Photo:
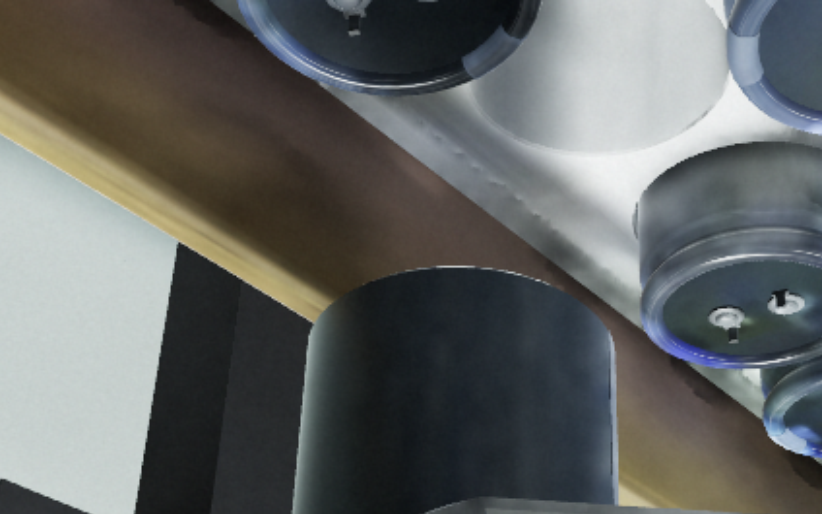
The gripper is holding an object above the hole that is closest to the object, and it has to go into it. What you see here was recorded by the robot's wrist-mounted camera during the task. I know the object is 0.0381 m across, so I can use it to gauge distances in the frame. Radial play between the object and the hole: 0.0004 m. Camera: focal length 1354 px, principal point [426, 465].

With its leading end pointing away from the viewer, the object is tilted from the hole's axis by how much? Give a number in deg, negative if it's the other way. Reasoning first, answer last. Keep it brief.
Leading end at [460, 349]
10 mm back along its center line: [458, 419]
If it were straight, that would be at [457, 420]
The difference has a component of 1.0 px toward the viewer
At about 3.8 px/mm, that's 1.0 / 3.8 = 0.3 mm
Its rear end leans asin(0.3 / 10) = 2° that way, so its leading end points away from the viewer
So: +2

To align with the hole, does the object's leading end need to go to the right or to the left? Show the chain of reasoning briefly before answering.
Leading end at [460, 349], hole at [596, 71]
Gap along the axis ≈ 55.3 mm
Pushed straight in, it lands at [477, 16]
Its miss has a component of 120.6 px to the left
Scale that way ≈ 6.84 px/mm
Offset = 120.6 / 6.84 = 17.6 mm
So: Right

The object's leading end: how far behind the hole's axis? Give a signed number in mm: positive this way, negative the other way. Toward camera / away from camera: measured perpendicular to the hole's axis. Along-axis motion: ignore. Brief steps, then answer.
Leading end at [460, 349], hole at [596, 71]
Gap along the axis ≈ 55.3 mm
Pushed straight in, it lands at [477, 16]
Its miss has a component of 54.9 px toward the viewer
Scale that way ≈ 4.87 px/mm
Offset = 54.9 / 4.87 = 11.3 mm
So: -11.3

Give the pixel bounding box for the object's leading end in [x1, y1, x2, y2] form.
[309, 259, 614, 423]

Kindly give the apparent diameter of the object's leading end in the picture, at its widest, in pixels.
305 px

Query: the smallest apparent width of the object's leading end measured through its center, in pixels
163 px

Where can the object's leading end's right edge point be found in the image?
[614, 350]

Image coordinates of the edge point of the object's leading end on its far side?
[465, 423]

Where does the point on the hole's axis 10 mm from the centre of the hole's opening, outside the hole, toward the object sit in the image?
[596, 123]

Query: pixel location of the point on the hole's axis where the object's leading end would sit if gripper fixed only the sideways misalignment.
[596, 395]
